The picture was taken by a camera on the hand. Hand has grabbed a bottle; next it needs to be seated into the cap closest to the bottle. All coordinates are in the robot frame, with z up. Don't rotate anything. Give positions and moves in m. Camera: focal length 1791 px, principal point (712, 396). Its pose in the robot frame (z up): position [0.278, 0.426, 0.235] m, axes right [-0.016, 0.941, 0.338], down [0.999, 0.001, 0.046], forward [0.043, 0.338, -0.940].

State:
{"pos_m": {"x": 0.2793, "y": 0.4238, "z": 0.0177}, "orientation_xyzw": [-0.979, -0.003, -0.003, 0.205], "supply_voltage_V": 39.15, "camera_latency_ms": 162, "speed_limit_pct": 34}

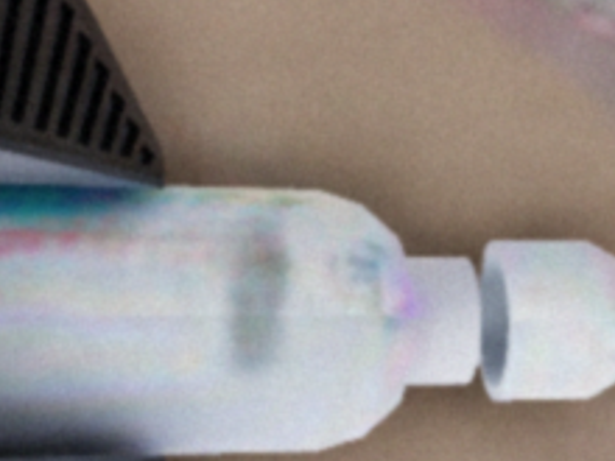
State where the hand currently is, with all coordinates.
{"x": 0.2793, "y": 0.4238, "z": 0.0177}
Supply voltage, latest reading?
39.15 V
